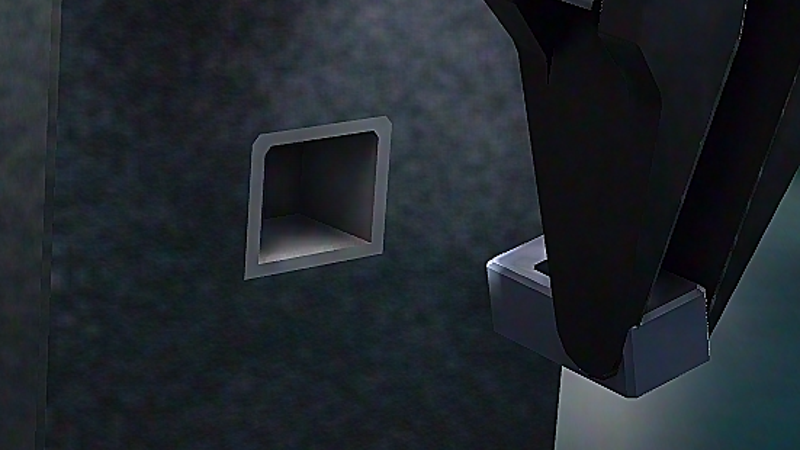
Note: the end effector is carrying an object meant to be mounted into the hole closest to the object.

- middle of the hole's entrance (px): (319,196)
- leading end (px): (526,275)
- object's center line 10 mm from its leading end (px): (597,308)
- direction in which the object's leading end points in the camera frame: [-0.52, -0.24, 0.82]
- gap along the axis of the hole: 20 mm
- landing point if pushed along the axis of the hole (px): (391,222)
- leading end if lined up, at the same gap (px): (453,249)
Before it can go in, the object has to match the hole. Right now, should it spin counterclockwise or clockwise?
clockwise
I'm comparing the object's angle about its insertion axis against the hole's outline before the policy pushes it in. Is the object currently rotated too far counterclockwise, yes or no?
Yes.
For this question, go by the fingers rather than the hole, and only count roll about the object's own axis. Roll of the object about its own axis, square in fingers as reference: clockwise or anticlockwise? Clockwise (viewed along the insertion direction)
anticlockwise
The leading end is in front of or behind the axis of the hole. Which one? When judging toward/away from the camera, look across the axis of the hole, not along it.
behind
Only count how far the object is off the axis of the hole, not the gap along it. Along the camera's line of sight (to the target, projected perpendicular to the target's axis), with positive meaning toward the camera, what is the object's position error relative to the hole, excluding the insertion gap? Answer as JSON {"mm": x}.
{"mm": -11}
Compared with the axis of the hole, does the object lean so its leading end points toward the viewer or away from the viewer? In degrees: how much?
2° away
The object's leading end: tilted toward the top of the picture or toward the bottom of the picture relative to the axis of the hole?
up
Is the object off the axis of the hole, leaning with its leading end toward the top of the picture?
yes
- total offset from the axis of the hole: 11 mm
